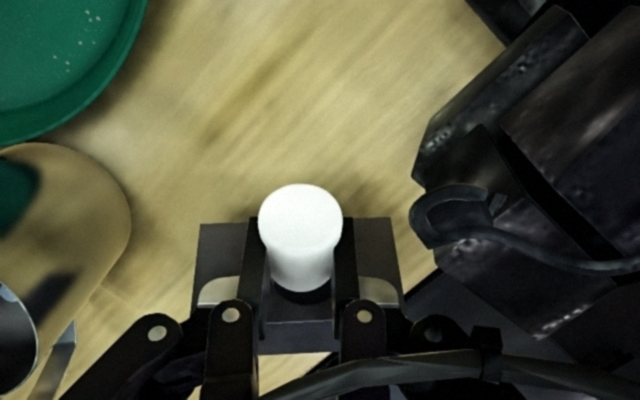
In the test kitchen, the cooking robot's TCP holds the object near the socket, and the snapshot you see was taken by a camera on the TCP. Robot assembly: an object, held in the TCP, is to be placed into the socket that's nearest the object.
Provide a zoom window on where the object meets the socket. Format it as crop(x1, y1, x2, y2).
crop(190, 150, 370, 330)
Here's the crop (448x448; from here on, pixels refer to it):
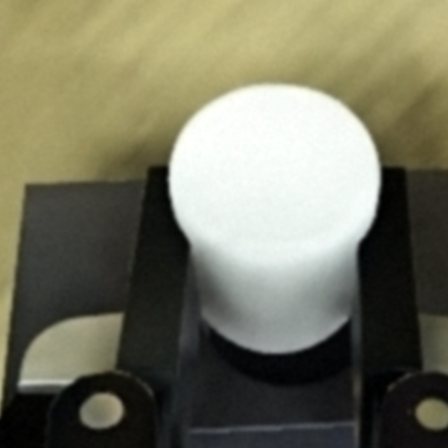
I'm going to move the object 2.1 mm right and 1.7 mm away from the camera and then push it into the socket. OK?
Yes. It's already straight, so go ahead.
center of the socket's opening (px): [291, 298]
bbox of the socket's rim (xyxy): [198, 218, 383, 386]
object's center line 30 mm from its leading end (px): [274, 172]
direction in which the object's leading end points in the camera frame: [-0.02, 0.57, 0.82]
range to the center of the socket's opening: 18.8 cm
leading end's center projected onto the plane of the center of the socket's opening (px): [278, 308]
